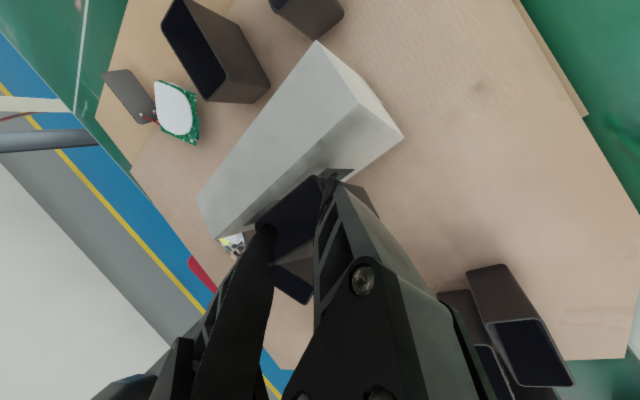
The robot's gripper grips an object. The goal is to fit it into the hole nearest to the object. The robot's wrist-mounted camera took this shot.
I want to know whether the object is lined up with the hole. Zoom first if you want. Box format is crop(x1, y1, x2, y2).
crop(190, 90, 420, 320)
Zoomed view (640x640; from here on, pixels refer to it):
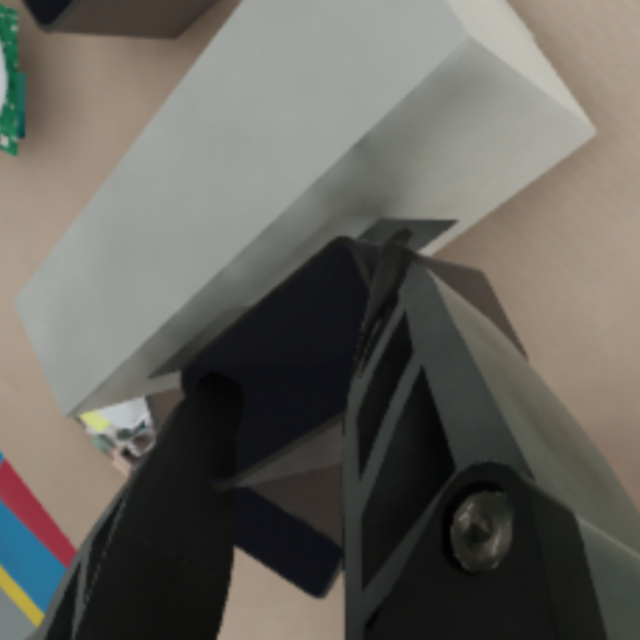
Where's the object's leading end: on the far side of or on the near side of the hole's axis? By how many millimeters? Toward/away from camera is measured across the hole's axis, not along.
Hard to tell from this view: somewhere between 7.0 mm to the near side and 4.0 mm to the far side. I'd look again from closer, or from another side.
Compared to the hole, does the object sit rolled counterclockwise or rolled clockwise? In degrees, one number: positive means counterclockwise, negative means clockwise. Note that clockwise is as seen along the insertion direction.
0
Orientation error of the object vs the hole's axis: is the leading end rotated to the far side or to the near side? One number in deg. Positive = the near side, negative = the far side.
-9
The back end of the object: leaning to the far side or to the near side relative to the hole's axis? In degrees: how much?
Near side, 9 deg
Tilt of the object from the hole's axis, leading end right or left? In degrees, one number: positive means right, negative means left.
7
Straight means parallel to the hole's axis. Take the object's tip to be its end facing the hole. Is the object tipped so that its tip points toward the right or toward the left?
Its tip points toward the right.
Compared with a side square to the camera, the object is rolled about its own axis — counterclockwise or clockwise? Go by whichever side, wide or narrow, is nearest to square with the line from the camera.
Counterclockwise
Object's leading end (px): (333, 313)
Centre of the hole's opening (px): (312, 295)
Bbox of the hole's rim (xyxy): [144, 216, 460, 380]
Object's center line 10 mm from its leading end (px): (349, 352)
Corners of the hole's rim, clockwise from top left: (144, 380), (331, 216), (460, 220), (301, 338)
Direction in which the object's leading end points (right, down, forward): [-0.37, -0.86, 0.35]
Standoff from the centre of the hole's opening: 6.0 mm
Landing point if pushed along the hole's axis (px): (321, 290)
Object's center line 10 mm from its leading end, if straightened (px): (354, 351)
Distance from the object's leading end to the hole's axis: 2.3 mm
